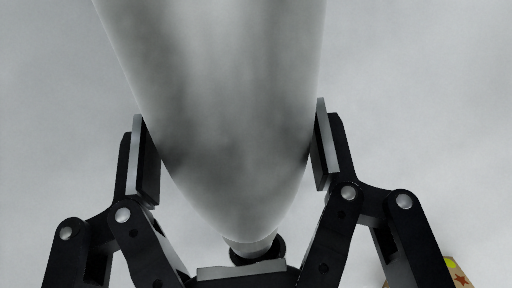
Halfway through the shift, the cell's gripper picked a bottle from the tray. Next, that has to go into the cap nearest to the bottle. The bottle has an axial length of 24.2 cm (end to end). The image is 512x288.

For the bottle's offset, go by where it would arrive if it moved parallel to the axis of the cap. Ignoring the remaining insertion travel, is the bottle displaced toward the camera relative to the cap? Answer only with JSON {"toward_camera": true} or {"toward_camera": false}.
{"toward_camera": false}
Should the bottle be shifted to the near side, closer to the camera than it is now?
Yes
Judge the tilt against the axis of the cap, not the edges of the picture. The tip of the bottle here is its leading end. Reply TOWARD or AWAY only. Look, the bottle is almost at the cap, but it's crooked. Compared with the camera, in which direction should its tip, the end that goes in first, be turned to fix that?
TOWARD
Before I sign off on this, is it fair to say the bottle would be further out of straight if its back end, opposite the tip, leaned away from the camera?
No
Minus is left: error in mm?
-4 mm
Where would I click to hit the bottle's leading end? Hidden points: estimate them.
(250, 236)
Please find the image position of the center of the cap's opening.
(257, 247)
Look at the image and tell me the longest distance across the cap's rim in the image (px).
46 px
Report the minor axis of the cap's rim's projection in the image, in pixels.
35 px
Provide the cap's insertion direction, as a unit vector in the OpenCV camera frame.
[0.09, 0.87, 0.49]
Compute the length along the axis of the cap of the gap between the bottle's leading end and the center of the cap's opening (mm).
9 mm
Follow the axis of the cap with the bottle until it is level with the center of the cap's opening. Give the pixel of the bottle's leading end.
(252, 245)
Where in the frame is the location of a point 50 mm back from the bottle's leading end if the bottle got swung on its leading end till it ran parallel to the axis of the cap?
(243, 180)
